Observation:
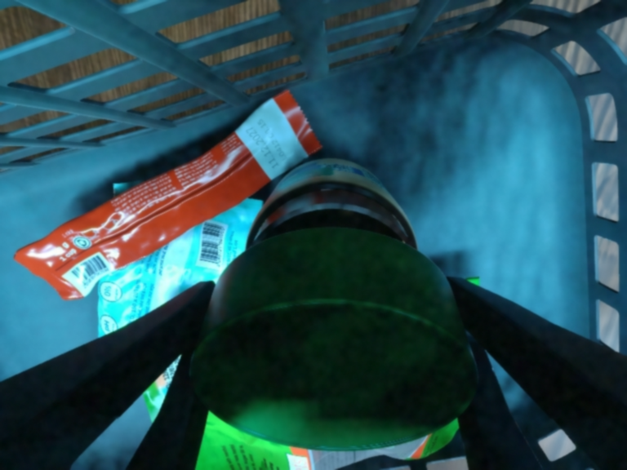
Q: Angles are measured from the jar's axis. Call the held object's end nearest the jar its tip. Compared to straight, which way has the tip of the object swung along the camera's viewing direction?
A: Toward the camera

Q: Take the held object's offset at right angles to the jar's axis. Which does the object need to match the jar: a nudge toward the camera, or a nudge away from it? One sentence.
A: It needs a nudge toward the camera.

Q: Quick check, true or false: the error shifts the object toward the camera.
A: False
